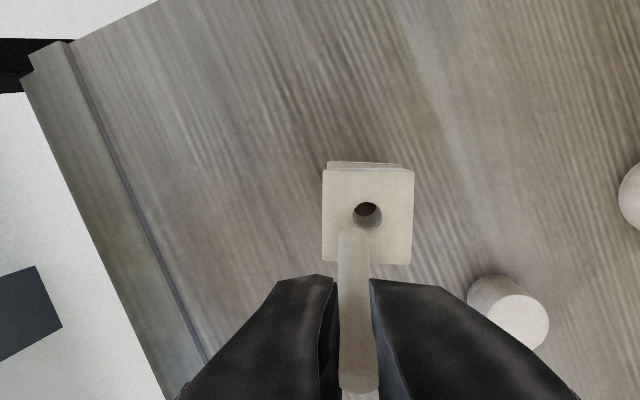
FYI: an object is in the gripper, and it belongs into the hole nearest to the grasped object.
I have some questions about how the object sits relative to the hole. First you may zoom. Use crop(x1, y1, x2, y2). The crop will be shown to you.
crop(290, 190, 440, 340)
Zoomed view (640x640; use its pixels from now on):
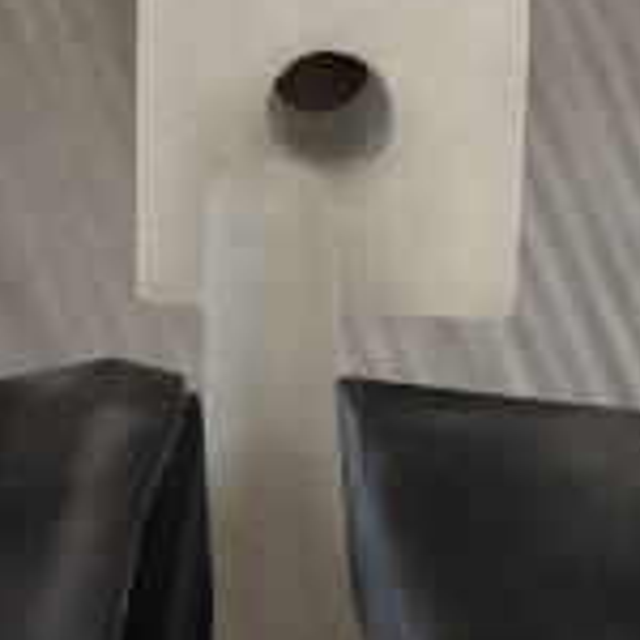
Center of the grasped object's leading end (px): (268, 203)
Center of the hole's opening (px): (330, 113)
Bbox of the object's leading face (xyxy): [208, 153, 328, 250]
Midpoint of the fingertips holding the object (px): (283, 593)

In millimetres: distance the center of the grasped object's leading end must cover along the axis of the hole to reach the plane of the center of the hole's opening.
Hard to tell from nearly end-on: roughly 3 to 15 mm. A look from the side would help.
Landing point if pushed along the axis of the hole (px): (269, 183)
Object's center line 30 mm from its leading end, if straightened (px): (263, 331)

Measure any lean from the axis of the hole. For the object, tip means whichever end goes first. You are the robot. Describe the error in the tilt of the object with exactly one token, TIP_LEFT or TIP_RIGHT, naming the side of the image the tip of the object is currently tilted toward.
TIP_LEFT

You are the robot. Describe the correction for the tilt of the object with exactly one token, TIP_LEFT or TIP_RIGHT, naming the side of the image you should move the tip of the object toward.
TIP_RIGHT

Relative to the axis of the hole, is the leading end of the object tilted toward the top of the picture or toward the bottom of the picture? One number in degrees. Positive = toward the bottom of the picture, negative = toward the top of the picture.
-24

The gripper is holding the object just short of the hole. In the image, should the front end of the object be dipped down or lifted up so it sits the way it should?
down

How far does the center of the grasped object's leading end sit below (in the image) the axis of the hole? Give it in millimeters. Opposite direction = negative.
5.5

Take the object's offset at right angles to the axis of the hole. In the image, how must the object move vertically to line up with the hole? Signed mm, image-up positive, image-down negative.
+5.5 mm
